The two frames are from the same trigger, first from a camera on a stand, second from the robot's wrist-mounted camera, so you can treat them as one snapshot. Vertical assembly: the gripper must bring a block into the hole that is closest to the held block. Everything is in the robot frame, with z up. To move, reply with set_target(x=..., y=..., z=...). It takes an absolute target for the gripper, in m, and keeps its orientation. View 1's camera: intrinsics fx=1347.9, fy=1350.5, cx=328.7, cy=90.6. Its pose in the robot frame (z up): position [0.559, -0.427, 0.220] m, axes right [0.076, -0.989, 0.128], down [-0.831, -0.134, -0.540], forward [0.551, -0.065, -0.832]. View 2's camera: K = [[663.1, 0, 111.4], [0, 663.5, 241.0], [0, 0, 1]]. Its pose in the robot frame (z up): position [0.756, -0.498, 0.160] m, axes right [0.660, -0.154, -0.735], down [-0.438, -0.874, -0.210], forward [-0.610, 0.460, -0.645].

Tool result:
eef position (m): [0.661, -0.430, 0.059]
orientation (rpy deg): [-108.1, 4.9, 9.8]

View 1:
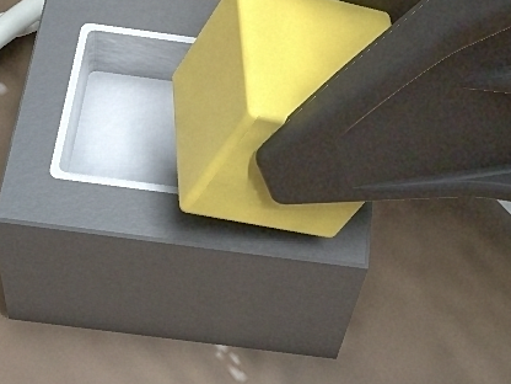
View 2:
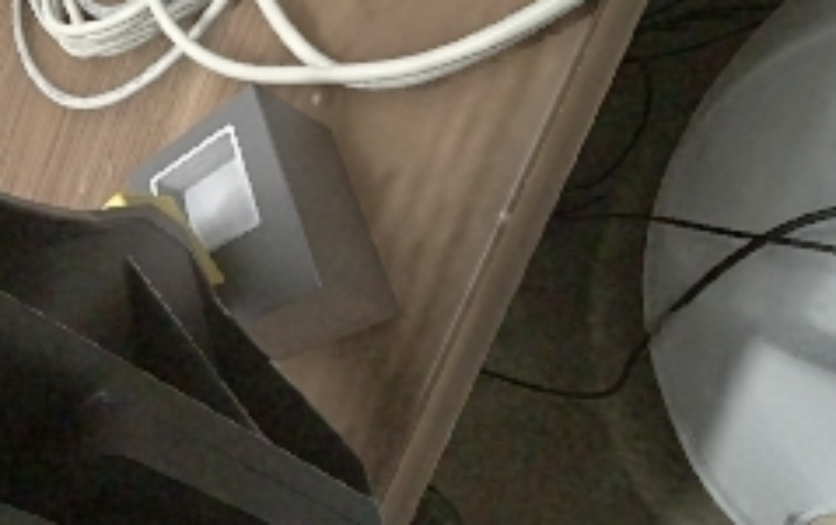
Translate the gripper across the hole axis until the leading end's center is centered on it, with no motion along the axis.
set_target(x=0.672, y=-0.415, z=0.059)
